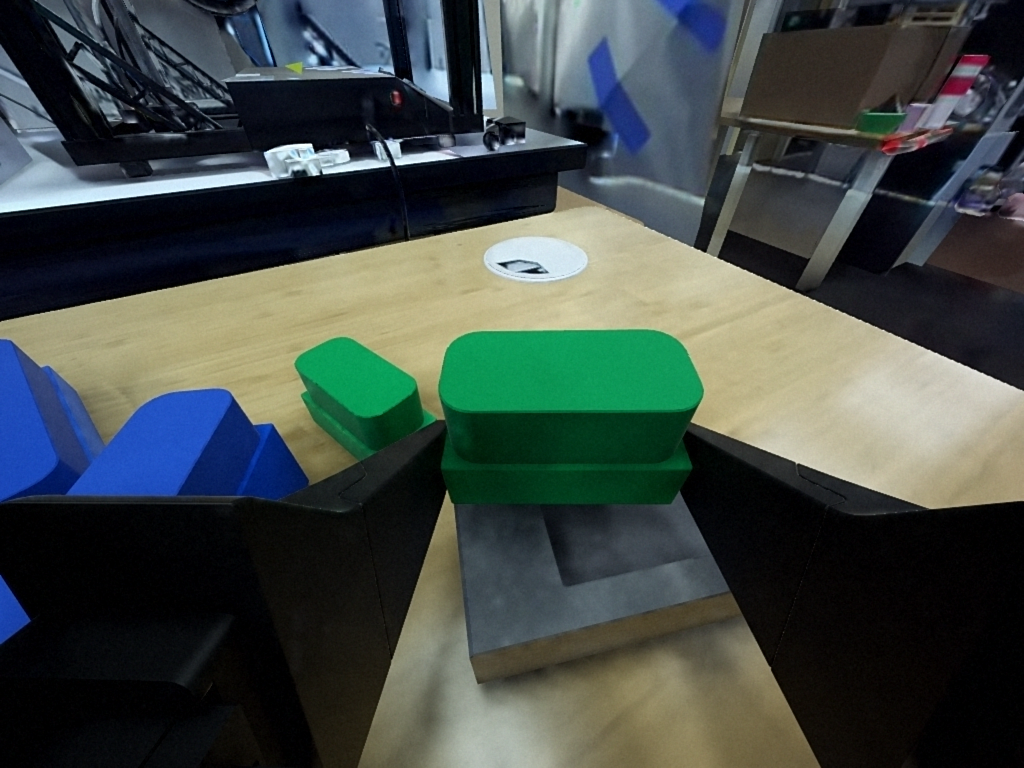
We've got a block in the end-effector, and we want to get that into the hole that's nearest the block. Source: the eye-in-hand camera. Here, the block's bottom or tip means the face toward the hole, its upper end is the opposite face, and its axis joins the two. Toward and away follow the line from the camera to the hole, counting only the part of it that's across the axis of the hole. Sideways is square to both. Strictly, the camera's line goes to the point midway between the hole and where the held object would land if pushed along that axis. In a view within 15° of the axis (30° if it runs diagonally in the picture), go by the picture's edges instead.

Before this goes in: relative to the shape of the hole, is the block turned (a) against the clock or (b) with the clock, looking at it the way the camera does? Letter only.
b
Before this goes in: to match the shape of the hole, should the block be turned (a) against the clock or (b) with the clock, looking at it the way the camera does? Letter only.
a
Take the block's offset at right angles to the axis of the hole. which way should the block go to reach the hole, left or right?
right
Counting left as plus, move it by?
-30 mm
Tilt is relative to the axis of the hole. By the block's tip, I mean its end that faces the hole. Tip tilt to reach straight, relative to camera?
4° toward the camera.
